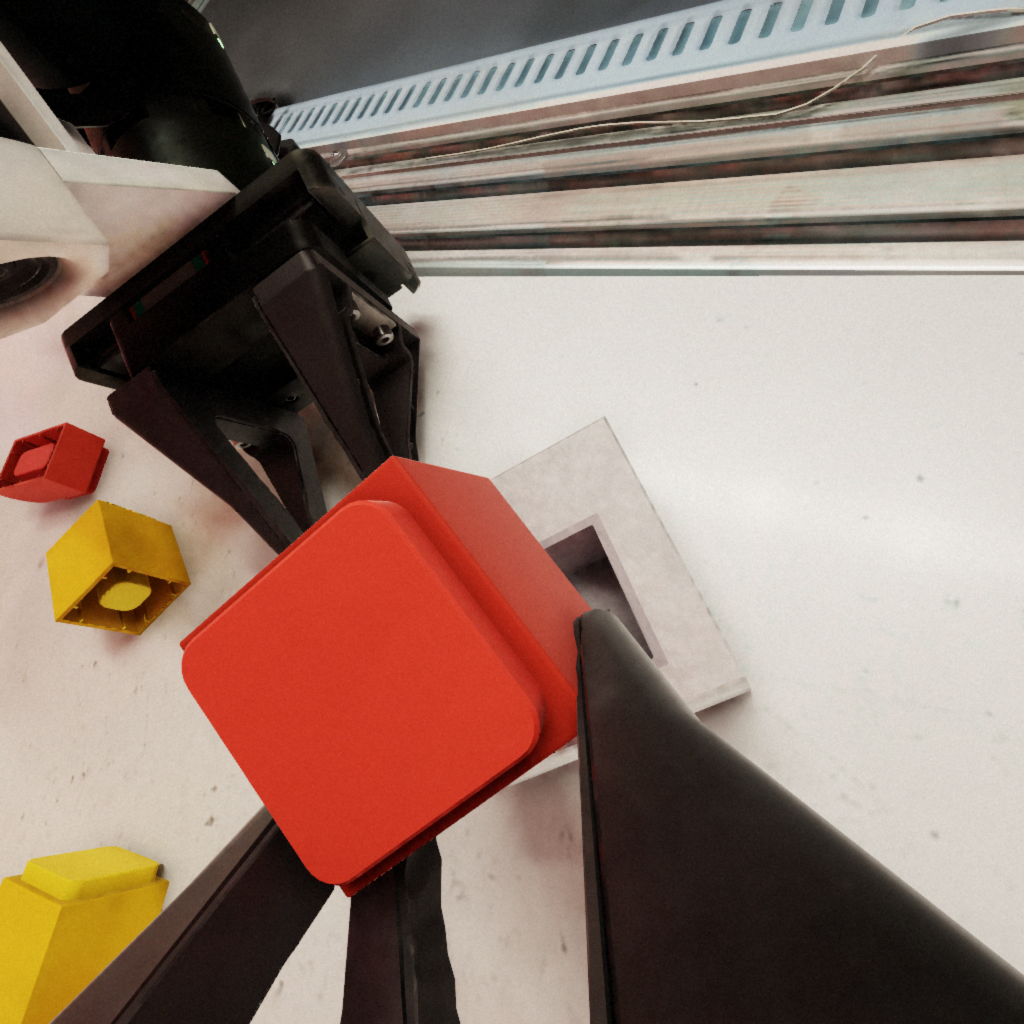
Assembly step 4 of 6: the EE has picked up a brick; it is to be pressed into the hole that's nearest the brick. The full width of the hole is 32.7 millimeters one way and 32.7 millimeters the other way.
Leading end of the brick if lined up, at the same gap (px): [487, 579]
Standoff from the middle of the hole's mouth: 34.0 mm
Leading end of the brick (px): [473, 608]
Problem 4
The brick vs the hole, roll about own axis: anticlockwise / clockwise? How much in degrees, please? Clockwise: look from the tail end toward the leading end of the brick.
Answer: Anticlockwise, 11.9 deg
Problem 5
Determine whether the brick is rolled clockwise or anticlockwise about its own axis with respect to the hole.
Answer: Anticlockwise
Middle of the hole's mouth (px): [555, 617]
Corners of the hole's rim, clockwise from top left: [474, 584], [592, 524], [653, 657], [514, 717]
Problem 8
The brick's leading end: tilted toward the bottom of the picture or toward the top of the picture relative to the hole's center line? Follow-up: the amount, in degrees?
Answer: Up, 14.6 deg
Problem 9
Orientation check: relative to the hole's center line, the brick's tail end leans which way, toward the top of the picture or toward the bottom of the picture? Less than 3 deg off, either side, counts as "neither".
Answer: Down
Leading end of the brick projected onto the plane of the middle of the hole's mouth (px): [545, 639]
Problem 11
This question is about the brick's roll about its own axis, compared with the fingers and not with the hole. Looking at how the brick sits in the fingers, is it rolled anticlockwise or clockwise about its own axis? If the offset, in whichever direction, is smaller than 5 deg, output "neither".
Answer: Anticlockwise
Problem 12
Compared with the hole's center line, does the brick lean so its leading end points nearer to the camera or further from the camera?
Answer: Further
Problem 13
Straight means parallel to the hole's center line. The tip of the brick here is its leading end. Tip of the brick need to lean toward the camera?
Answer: Yes
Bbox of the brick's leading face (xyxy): [352, 476, 607, 738]
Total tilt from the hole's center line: 25.6 deg
